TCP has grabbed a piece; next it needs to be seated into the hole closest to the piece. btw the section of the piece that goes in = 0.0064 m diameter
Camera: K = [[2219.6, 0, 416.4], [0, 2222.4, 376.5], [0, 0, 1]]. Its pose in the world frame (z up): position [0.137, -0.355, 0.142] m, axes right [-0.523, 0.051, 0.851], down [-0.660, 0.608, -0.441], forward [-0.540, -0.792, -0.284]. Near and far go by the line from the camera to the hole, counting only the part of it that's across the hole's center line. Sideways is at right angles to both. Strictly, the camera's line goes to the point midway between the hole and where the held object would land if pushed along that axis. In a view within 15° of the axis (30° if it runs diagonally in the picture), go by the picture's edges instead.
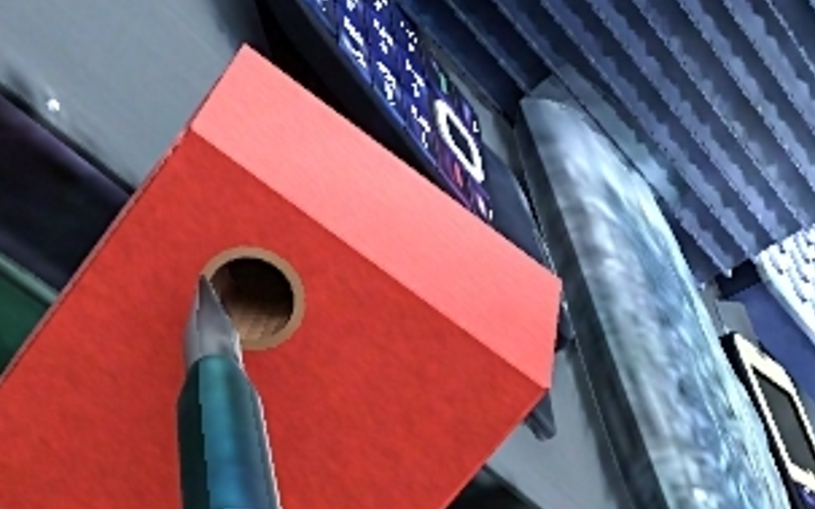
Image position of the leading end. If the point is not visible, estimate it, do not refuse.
[202, 276]

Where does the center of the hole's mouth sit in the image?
[250, 298]

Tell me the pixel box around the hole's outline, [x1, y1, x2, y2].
[206, 257, 294, 340]

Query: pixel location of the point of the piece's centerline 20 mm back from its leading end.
[213, 366]

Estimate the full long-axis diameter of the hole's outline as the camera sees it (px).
90

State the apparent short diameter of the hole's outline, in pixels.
82

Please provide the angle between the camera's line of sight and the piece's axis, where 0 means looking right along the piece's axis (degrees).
31

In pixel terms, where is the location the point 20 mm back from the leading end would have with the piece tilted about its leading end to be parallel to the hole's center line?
[170, 338]

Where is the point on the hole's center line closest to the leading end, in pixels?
[246, 307]

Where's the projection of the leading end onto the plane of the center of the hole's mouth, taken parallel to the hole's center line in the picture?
[207, 268]

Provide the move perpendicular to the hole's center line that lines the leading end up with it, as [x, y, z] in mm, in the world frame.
[-5.8, 1.7, 2.6]

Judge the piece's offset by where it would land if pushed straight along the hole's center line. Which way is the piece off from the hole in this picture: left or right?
left

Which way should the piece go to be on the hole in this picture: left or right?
right

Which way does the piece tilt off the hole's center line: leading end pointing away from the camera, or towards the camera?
Towards

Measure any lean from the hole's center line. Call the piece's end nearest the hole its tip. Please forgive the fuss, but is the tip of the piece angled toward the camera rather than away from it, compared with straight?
Yes

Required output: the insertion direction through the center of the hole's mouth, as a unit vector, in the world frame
[-0.28, -0.96, 0.00]

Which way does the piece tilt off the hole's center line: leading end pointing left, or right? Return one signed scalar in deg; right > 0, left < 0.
-17

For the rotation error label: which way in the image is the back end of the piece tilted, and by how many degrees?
Right, 17°

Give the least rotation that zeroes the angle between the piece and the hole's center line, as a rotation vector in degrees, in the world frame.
[-6, 2, -16]

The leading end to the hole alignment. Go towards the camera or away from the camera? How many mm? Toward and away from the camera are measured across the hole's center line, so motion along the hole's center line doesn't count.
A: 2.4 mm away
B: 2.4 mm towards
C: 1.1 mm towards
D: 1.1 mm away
D

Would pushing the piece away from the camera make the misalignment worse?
No
